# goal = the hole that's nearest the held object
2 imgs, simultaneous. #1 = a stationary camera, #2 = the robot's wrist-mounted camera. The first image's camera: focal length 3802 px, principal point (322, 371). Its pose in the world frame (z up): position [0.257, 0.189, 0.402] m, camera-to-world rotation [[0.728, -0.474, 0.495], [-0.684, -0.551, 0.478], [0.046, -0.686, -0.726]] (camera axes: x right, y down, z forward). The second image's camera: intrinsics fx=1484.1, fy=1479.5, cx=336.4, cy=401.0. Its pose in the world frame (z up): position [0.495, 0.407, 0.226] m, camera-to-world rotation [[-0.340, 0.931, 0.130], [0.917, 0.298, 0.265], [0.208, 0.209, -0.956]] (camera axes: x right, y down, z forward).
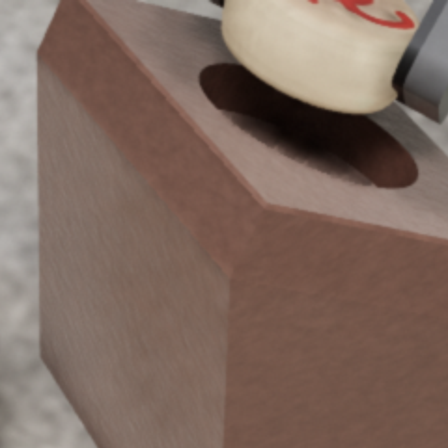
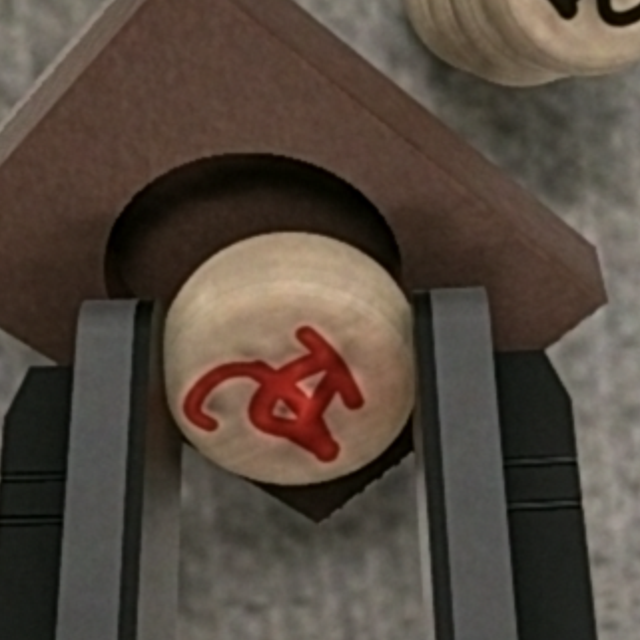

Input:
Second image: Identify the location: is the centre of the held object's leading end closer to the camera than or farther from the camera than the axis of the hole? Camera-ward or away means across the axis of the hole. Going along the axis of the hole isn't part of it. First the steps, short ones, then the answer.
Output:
The second image: leading end at (292, 328), hole at (253, 279)
The first image: leading end at (304, 68), hole at (309, 125)
Let g be the gap along the axis, d the offset away from the second image's camera, and s the offset to the right in the second image
s ≈ 4.2 mm
In the second image it looks 4.6 mm out along the axis: 0.6 g + 0.8 d - 0.02 s = 4.6
In the first image it looks 6.2 mm out along the axis: 0.95 g + 0.3 d + 0.07 s = 6.2
Solving: g = 5.7 mm, d = 1.6 mm
Answer: farther
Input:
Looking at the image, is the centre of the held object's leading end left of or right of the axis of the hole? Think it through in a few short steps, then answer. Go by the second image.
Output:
Leading end at (292, 328), hole at (253, 279)
Gap along the axis ≈ 5.7 mm
Pushed straight in, it lands at (293, 293)
Its miss has a component of 40.9 px right
Scale that way ≈ 9.78 px/mm
Offset = 40.9 / 9.78 = 4.2 mm
Answer: right
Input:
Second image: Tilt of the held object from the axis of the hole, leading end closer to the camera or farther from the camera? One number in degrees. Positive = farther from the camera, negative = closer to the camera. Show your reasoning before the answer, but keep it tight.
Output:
If it were straight, the held object would be seen about 39° from end-on
It's seen about 34° from end-on
Its tail end leans 39 - 34 = 5° closer to the camera, so its leading end points farther from the camera
Answer: 5
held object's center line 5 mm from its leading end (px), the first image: (319, 34)
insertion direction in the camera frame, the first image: [-0.42, 0.83, 0.36]
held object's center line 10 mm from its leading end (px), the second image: (290, 387)
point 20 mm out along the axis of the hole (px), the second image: (244, 411)
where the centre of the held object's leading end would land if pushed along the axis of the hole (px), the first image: (285, 106)
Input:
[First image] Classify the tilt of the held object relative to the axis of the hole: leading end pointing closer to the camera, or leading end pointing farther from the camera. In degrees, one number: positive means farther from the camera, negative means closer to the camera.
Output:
5
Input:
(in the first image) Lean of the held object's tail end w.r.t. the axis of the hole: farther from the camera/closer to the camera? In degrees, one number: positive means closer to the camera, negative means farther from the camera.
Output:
5
